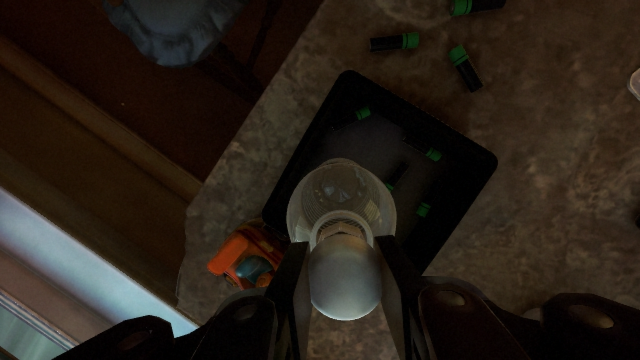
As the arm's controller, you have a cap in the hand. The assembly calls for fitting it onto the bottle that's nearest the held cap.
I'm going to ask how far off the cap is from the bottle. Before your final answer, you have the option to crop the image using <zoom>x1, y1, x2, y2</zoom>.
<zoom>290, 220, 430, 360</zoom>
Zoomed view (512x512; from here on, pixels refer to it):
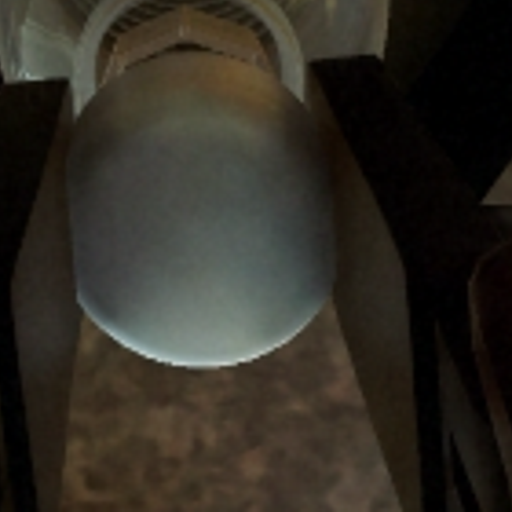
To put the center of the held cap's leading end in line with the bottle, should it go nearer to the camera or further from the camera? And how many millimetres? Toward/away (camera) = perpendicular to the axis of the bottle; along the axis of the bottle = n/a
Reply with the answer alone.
nearer, 3.0 mm
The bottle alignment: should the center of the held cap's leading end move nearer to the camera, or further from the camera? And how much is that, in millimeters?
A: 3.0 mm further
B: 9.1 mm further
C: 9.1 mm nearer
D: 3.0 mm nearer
D
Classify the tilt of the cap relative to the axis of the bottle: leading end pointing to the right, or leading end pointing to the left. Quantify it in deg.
left, 1°
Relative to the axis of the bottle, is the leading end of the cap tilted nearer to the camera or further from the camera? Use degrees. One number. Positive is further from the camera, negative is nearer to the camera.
1
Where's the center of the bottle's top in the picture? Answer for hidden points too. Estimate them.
(189, 123)
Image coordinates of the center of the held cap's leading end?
(194, 181)
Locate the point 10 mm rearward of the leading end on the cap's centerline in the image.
(199, 233)
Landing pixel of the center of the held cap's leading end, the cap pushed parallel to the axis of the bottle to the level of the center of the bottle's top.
(193, 150)
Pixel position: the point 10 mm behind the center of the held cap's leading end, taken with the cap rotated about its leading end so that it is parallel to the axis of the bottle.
(197, 234)
